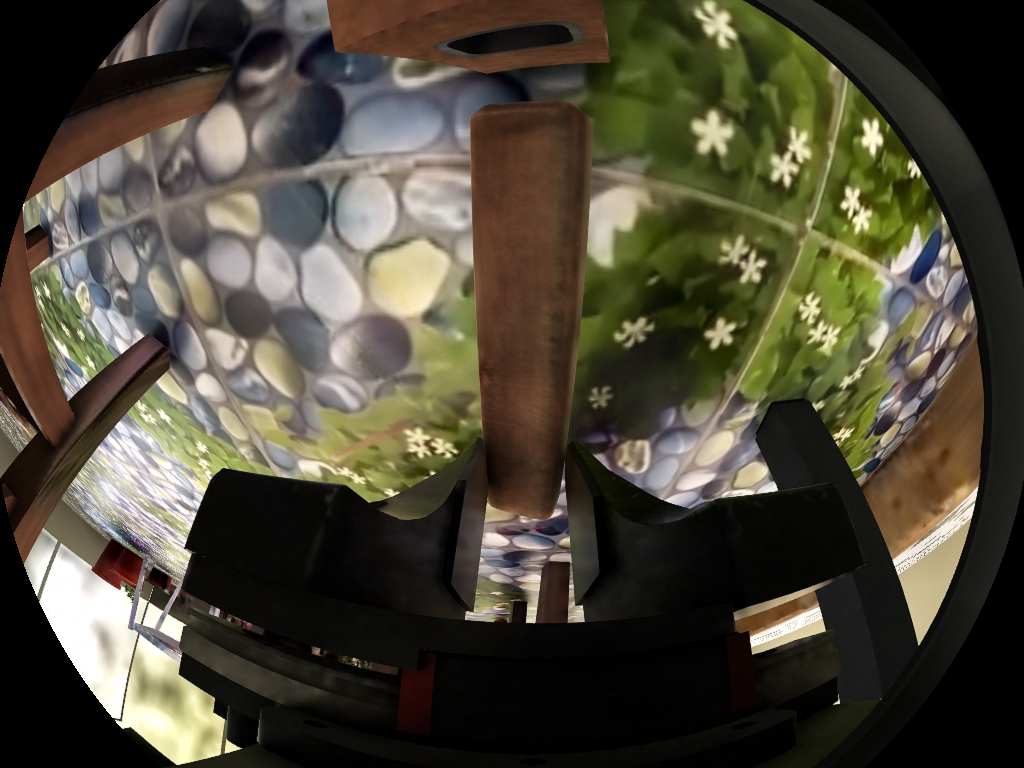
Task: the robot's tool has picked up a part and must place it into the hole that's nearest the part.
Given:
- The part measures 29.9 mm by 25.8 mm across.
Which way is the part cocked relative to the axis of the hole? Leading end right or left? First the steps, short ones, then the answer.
Leading end at (534,109)
50 mm back along its center line: (531,280)
If it were straight, that would be at (550,270)
The difference has a component of 19.3 px left
At about 3.29 px/mm, that's 19.3 / 3.29 = 5.9 mm
Its rear end leans asin(5.9 / 50) = 7° that way, so its leading end points right
Answer: right
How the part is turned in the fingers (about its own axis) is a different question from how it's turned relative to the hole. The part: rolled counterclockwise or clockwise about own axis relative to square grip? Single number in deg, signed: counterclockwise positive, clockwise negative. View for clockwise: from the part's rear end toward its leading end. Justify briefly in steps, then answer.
Across its leading end, its midline runs from (487,111) to (584,109)
Square in the fingers, that would run from (483,109) to (584,112)
So it's rolled about 17° counterclockwise
Answer: 17
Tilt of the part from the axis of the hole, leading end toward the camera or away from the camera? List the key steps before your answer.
If it were straight, the part would be seen about 88° from end-on
It's seen about 79° from end-on
Its rear end leans 88 - 79 = 9° toward the camera, so its leading end points away from the camera
Answer: away
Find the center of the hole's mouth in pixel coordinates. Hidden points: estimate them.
(512,40)
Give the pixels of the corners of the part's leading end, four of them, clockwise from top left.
(469,104), (577,99), (590,117), (501,117)
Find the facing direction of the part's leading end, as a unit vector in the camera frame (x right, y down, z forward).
[0.01, -0.84, -0.54]
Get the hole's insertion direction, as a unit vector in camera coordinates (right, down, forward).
[-0.12, -0.74, -0.66]
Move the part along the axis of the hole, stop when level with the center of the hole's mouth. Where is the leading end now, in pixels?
(524,37)
